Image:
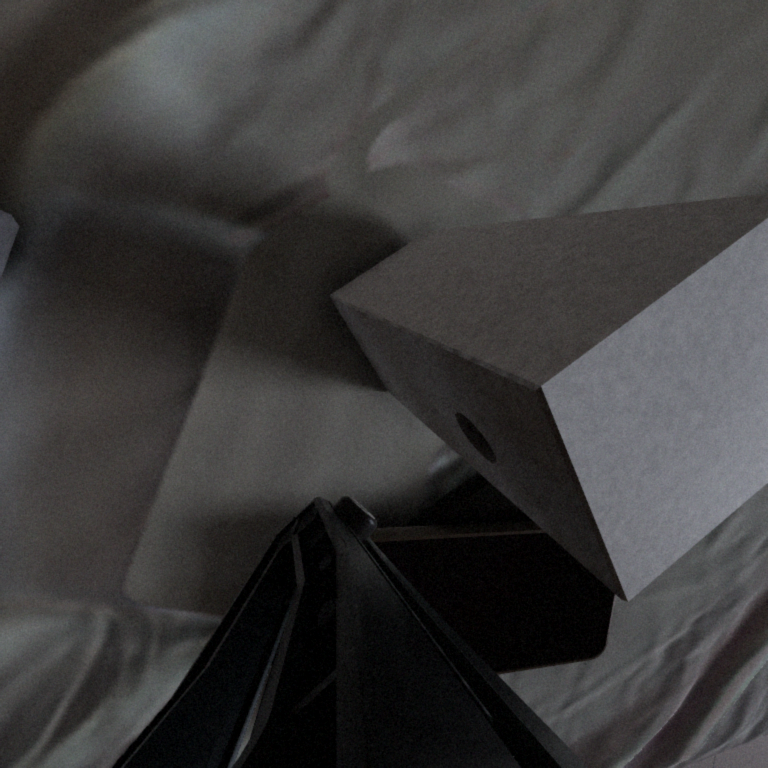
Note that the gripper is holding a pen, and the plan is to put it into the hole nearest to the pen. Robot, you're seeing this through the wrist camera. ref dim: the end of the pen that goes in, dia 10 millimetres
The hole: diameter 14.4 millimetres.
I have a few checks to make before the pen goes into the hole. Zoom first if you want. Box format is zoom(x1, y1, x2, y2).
zoom(280, 340, 560, 620)
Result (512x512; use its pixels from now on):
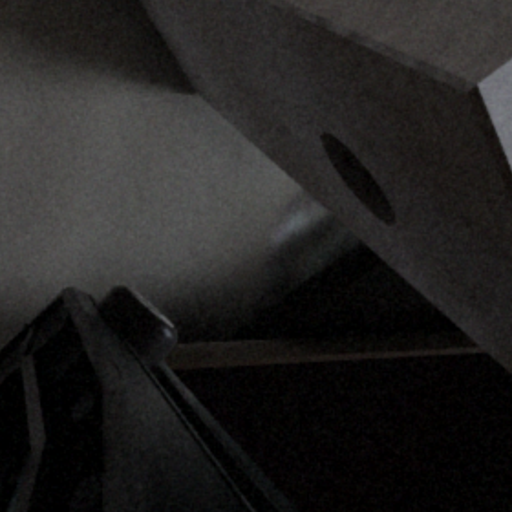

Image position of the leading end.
(150,306)

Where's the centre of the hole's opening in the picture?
(357,178)

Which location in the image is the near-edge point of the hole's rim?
(368,171)

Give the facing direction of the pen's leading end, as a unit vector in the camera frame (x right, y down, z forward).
[0.64, -0.74, 0.18]

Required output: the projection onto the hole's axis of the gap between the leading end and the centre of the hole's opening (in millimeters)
29.3 mm

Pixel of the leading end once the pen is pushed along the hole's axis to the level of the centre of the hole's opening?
(348,161)

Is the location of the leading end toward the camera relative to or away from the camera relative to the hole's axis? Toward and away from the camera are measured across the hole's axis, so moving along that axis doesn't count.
toward

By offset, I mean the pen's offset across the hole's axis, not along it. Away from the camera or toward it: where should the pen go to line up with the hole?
Away from it

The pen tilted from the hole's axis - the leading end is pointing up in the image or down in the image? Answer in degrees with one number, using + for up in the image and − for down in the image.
15

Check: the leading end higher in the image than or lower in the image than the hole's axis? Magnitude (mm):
higher, 2.4 mm

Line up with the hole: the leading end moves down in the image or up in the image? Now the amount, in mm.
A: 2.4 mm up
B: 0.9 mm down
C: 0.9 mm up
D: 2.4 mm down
D
